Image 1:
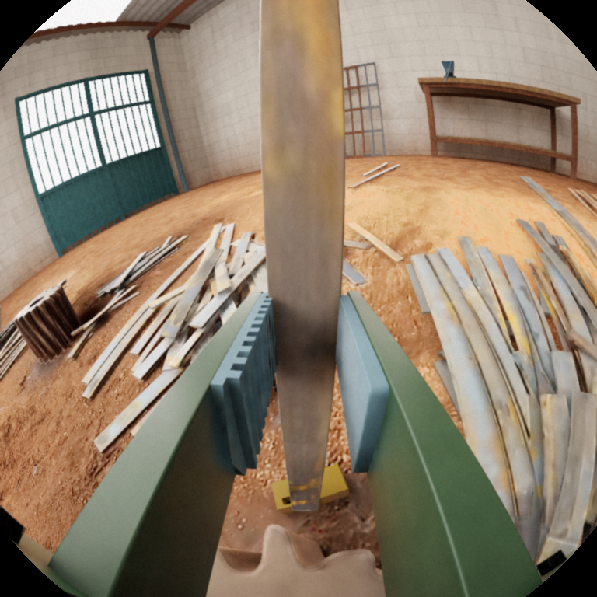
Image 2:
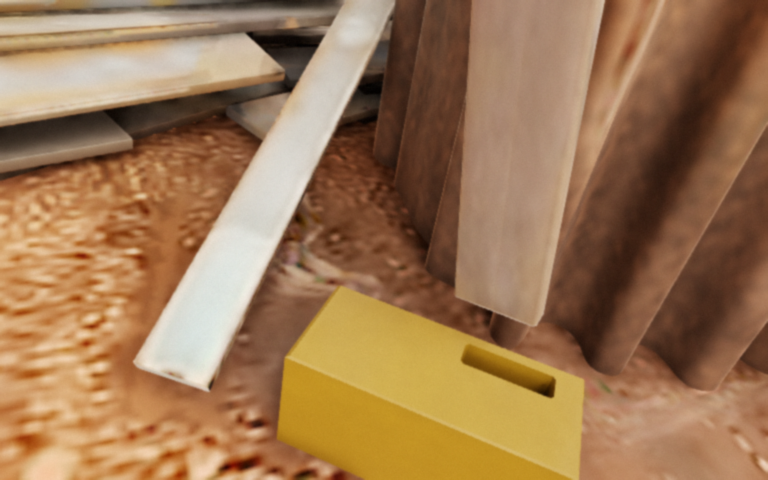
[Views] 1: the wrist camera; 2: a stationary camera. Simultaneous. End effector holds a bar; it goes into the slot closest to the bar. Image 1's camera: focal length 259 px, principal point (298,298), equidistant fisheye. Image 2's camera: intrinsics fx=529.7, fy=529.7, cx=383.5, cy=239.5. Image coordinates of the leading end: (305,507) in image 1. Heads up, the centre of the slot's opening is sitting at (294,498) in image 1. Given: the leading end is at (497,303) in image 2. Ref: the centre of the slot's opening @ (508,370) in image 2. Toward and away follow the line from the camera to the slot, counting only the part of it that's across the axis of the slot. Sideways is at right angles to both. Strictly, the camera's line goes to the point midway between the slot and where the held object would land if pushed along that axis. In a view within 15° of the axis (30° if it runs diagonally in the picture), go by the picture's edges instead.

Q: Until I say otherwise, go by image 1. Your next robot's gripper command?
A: Tilt the bar's tail end 9 degrees to the left and 7 degrees toward the bottom of the picture, pivoting on its leading end. Twist it 13 degrees anticlockwise, as seen from its tail end. Move the bar 9.9 mm to the left and 10.4 mm toward the top of the picture. Then push it straight in.
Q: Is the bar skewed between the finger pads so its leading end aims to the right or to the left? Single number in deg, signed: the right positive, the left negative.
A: 0
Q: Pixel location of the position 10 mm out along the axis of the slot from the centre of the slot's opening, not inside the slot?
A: (292,496)
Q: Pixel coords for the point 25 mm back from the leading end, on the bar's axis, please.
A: (305,498)
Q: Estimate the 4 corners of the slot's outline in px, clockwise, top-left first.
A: (281,498), (305,491), (307,498), (283,505)
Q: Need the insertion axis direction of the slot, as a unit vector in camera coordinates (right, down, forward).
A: [0.18, 0.82, 0.54]
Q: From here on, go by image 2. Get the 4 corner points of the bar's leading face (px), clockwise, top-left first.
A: (464,282), (544,311), (535,327), (453,295)
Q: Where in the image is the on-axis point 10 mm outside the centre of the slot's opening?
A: (522,339)
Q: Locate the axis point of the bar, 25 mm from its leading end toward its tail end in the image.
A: (508,217)
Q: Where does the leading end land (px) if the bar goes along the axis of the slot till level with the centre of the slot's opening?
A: (489,325)
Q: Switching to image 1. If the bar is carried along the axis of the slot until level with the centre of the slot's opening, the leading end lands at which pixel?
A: (306,509)
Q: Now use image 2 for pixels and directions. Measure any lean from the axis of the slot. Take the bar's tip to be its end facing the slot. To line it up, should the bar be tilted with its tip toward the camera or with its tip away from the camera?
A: Tilt it 6° with its tip toward the camera.
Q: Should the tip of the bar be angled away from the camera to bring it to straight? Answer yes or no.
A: no
